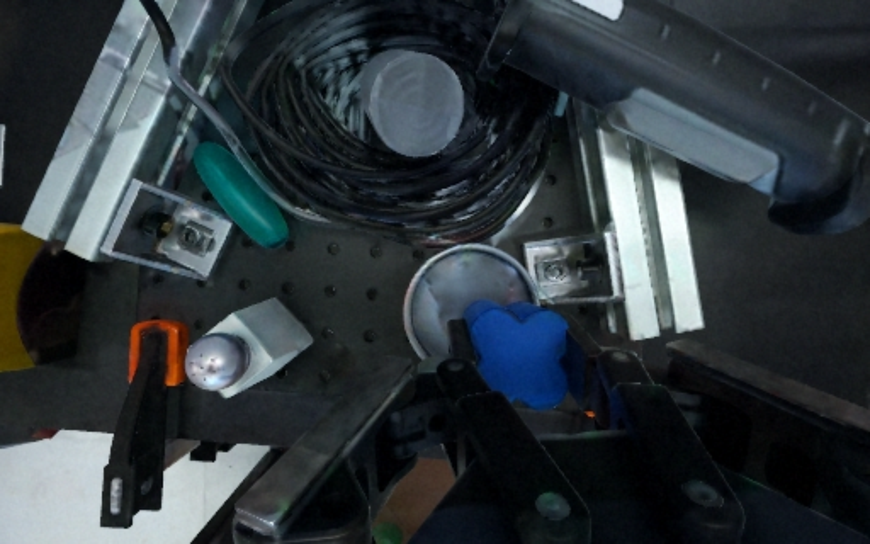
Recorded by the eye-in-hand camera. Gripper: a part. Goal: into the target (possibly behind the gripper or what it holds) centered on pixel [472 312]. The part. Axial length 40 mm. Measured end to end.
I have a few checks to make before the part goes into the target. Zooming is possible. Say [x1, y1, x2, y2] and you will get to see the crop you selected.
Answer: [300, 180, 600, 480]
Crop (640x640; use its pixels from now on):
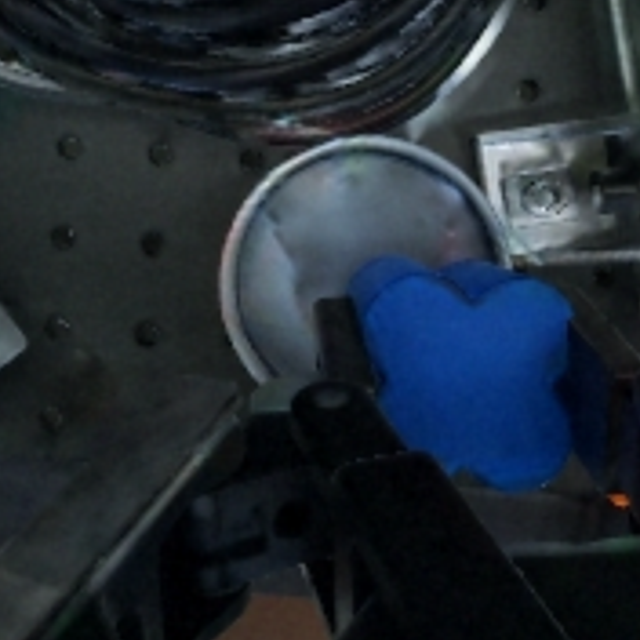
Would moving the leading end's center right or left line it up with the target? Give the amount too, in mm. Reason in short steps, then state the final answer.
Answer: Leading end at (427, 342), target at (366, 282)
Gap along the axis ≈ 4.5 mm
Pushed straight in, it lands at (424, 338)
Its miss has a component of 57.5 px right
Scale that way ≈ 4.55 px/mm
Offset = 57.5 / 4.55 = 12.6 mm
Final answer: left, 12.6 mm
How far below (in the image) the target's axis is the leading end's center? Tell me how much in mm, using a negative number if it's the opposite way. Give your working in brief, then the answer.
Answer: Leading end at (427, 342), target at (366, 282)
Gap along the axis ≈ 4.5 mm
Pushed straight in, it lands at (424, 338)
Its miss has a component of 56.2 px down in the image
Scale that way ≈ 4.55 px/mm
Offset = 56.2 / 4.55 = 12.4 mm
Final answer: +12.4
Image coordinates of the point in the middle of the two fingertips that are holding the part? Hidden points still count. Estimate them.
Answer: (443, 336)
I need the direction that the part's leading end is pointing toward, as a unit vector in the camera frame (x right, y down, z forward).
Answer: [-0.02, -0.01, 1.00]
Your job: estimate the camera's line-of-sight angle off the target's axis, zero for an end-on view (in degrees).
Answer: 9°
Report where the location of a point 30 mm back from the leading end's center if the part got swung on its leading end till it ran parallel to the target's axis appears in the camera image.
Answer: (458, 373)
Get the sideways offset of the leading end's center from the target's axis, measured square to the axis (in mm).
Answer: 17.7 mm
